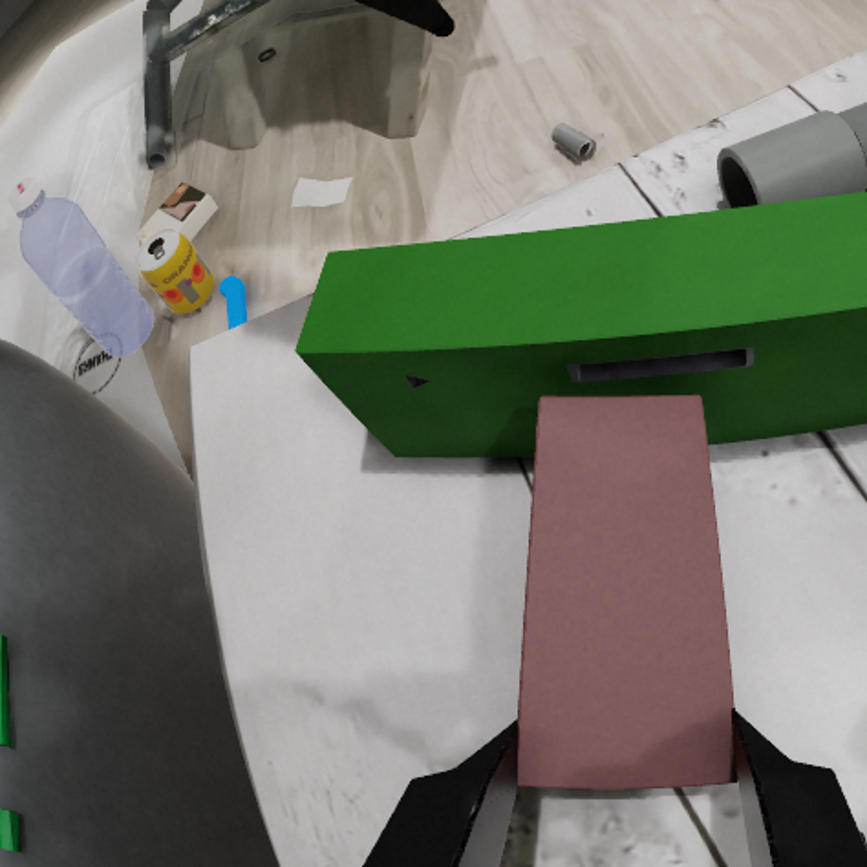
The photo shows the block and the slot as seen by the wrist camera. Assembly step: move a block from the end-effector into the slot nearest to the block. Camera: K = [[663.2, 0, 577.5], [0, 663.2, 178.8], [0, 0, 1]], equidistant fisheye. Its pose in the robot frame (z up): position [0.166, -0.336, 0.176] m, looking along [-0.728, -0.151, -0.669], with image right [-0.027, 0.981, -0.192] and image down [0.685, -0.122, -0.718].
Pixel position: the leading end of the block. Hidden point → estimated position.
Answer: (620,400)
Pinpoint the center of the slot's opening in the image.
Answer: (660,366)
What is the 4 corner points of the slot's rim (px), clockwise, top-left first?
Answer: (572,365), (746,348), (746,365), (579,381)
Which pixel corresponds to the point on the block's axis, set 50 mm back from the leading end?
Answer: (624,624)
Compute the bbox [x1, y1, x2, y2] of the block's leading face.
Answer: [538, 393, 702, 405]
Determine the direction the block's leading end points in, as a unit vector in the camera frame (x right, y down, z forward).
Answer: [0.01, -0.74, 0.68]
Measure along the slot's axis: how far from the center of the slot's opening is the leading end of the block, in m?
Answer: 0.0057 m
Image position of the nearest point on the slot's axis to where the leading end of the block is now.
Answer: (662,388)
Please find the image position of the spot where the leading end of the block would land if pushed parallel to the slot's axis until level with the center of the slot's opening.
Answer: (619,379)
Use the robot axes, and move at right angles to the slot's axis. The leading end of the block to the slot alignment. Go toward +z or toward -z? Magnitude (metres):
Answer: +z, 0.0040 m
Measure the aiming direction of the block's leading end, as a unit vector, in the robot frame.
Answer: [-1.00, -0.01, 0.08]
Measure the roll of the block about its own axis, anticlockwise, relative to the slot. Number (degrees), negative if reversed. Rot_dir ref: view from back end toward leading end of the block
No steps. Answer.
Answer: -12
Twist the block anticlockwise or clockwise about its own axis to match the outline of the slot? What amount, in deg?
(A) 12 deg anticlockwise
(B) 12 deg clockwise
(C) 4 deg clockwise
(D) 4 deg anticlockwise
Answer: A
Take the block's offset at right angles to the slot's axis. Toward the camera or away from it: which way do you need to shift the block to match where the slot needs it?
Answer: Toward
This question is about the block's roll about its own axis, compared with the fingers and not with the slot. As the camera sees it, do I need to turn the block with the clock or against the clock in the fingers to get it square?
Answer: against
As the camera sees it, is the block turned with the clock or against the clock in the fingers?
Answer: with
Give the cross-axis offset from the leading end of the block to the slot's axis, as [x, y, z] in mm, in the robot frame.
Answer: [0.0, 9.8, 4.0]
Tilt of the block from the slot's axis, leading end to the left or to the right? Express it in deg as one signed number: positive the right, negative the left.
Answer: -1
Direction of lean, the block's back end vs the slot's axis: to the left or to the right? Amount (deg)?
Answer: right, 1 deg
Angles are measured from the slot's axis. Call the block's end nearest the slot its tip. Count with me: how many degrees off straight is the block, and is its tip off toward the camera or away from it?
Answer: 4 degrees, toward the camera.
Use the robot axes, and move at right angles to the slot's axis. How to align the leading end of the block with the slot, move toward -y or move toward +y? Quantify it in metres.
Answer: +y, 0.0098 m
